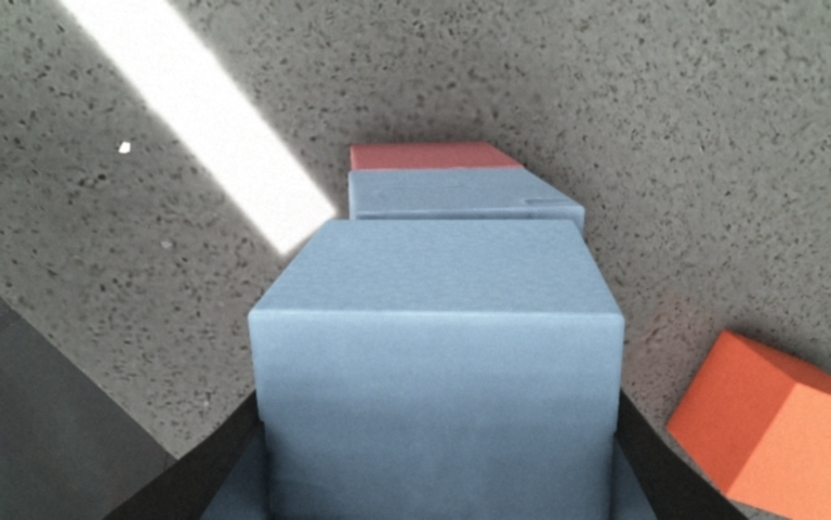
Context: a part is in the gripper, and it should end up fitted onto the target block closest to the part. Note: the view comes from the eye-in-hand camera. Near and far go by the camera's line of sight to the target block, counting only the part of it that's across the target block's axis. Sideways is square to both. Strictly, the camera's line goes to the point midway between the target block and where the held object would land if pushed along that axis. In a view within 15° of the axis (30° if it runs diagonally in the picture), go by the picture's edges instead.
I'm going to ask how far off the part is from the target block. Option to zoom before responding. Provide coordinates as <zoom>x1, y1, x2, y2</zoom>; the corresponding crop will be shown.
<zoom>230, 30, 720, 520</zoom>
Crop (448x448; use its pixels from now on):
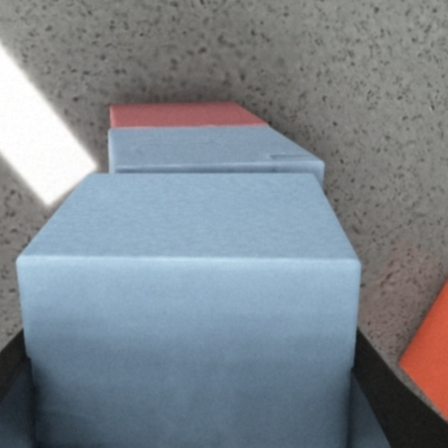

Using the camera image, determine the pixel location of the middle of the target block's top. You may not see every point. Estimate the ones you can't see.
(219,262)

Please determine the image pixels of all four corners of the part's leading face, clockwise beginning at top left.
(86,171), (315,171), (304,377), (100,371)

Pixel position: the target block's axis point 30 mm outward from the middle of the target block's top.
(246,312)

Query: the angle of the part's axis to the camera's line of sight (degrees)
25

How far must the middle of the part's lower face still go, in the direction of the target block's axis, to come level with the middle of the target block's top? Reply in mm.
11 mm

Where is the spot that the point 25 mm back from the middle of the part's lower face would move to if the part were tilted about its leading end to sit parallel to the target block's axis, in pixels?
(219,326)

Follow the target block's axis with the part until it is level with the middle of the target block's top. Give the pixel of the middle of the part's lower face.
(193,262)

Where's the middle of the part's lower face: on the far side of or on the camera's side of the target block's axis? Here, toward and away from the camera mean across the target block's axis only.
camera's side

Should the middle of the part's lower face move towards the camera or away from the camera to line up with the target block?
away

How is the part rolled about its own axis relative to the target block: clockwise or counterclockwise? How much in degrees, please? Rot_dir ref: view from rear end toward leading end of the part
2° counterclockwise

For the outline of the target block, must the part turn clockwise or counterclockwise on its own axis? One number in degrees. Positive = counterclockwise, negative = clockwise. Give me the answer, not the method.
-2

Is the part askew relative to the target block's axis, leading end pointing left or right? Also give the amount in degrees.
11° right

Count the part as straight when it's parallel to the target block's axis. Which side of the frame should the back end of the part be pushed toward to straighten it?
Right
